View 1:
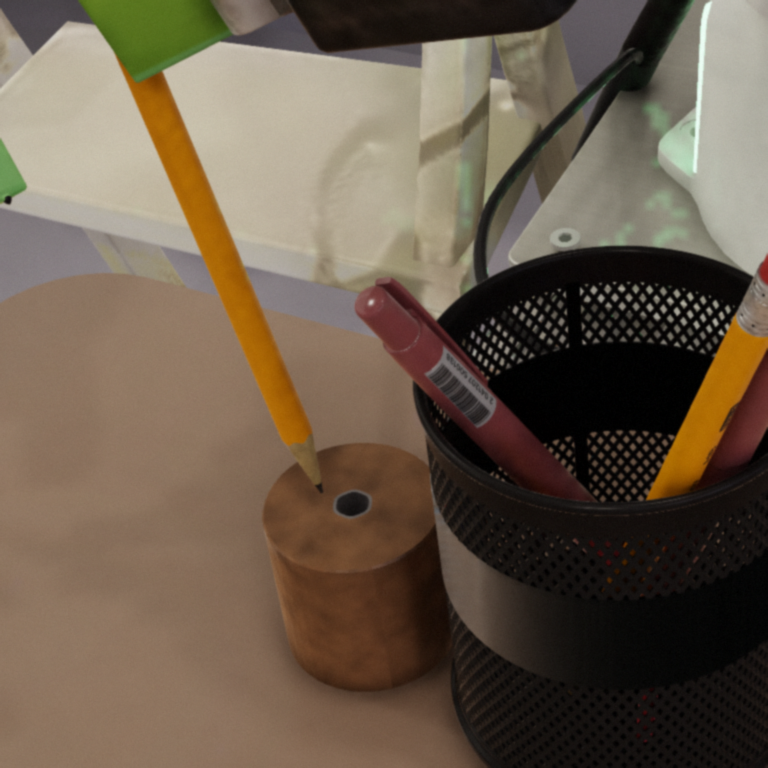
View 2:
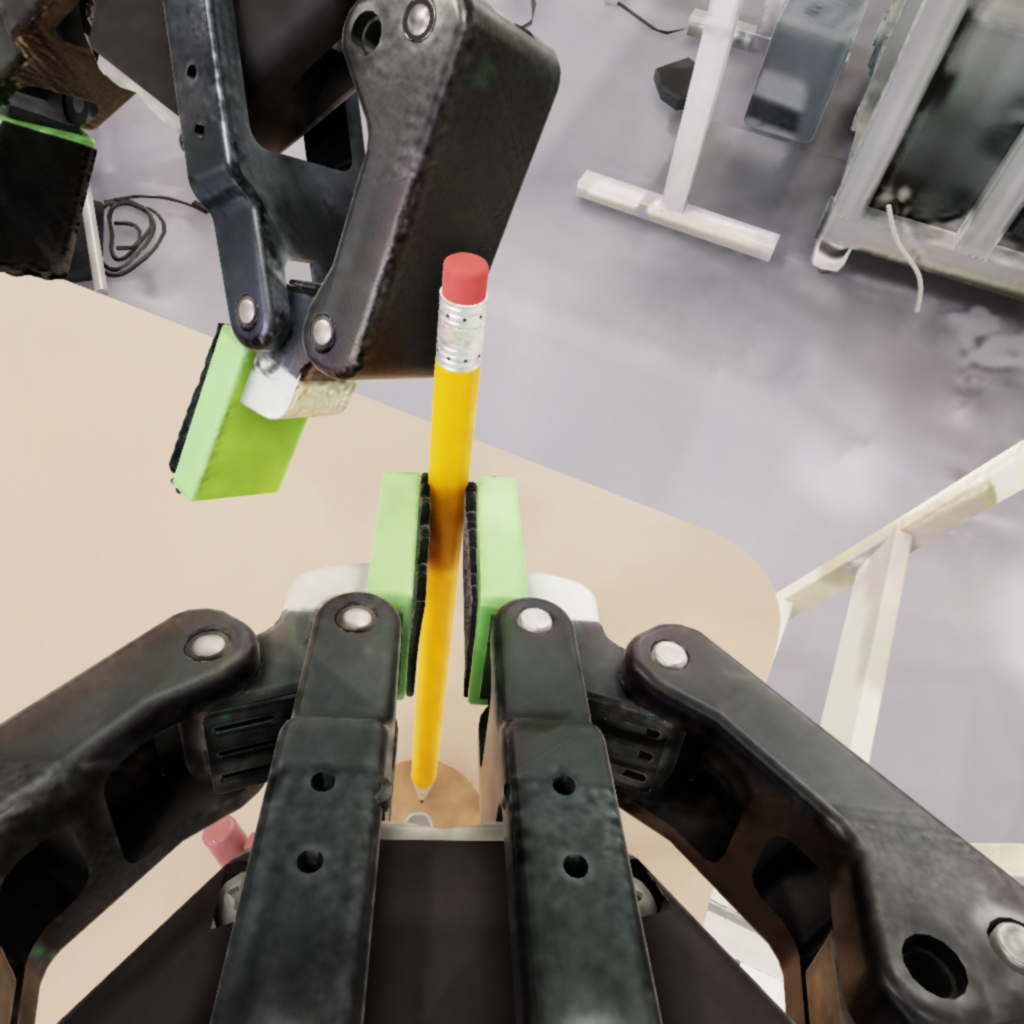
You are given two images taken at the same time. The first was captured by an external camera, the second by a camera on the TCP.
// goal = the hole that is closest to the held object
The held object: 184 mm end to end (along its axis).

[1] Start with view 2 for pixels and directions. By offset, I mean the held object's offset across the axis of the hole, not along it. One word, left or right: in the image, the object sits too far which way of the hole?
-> right
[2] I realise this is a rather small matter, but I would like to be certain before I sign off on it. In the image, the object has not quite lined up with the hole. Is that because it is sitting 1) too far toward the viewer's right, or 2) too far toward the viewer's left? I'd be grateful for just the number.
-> 1
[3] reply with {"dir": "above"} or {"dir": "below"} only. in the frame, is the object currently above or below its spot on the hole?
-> {"dir": "above"}
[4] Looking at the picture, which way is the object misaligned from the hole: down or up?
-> Up
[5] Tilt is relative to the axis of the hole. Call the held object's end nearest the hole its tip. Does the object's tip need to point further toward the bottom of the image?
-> No
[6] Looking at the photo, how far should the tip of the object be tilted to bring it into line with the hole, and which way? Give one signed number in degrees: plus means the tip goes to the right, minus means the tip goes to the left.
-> 3°
